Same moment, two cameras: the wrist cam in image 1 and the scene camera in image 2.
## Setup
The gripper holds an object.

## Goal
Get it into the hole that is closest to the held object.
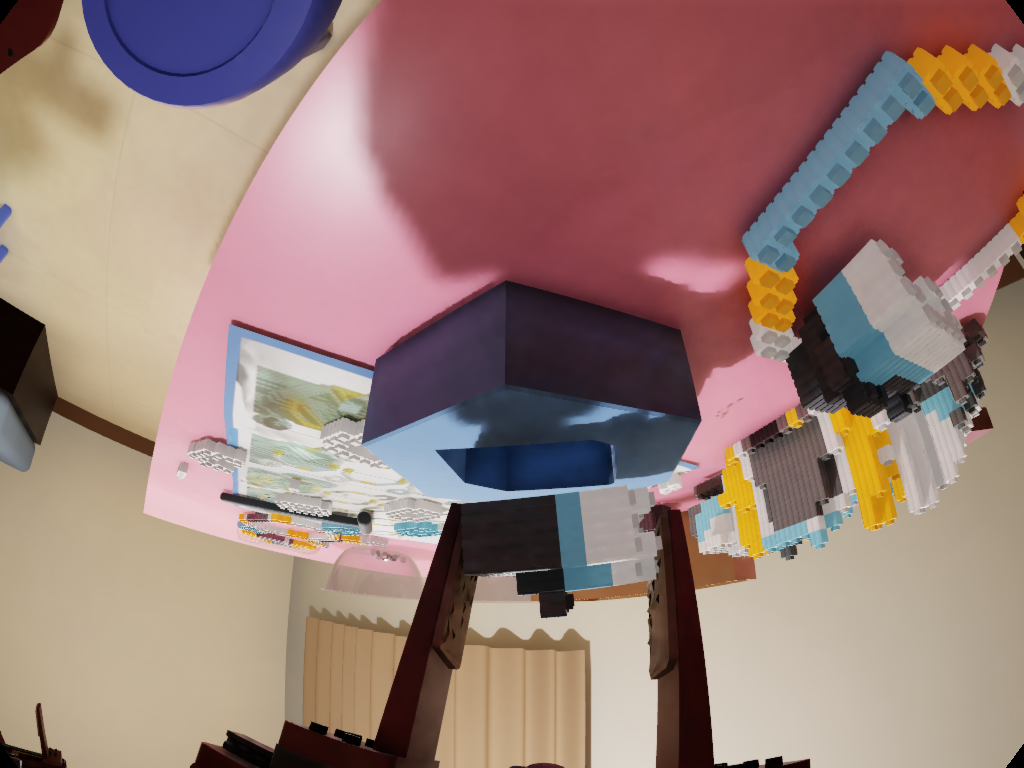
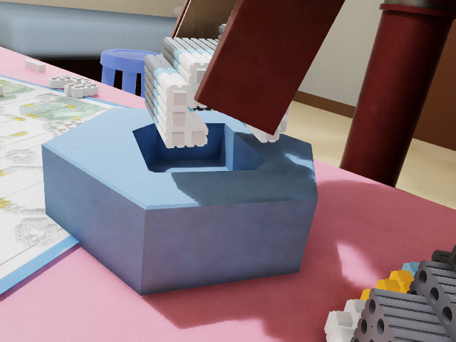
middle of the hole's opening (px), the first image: (535, 470)
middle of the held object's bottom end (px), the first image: (562, 507)
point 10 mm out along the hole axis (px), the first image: (536, 503)
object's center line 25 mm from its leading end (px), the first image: (571, 596)
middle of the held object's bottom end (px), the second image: (210, 117)
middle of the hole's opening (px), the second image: (194, 143)
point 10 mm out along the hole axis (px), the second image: (197, 116)
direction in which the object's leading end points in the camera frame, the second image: [-0.10, 0.88, 0.47]
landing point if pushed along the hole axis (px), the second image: (206, 150)
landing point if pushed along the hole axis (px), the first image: (560, 466)
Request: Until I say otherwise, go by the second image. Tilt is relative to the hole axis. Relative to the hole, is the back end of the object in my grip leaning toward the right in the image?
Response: No
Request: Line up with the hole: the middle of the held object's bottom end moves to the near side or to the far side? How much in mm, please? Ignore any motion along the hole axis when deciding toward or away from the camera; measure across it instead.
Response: far side, 6.3 mm
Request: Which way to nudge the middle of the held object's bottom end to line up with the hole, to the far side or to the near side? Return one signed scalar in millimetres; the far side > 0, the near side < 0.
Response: 6.3
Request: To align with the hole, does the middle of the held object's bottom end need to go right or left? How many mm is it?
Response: left, 4.5 mm
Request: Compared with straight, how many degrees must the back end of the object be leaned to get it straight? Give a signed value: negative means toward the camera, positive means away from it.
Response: +4.3°
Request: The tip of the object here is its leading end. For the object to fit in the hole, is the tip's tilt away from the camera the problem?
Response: Yes
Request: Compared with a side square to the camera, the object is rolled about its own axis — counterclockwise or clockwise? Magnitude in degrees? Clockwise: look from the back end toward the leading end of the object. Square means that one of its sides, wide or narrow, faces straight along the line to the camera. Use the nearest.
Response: counterclockwise, 19.6 degrees
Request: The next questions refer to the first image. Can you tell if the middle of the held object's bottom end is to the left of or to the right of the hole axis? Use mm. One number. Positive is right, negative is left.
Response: 7.3
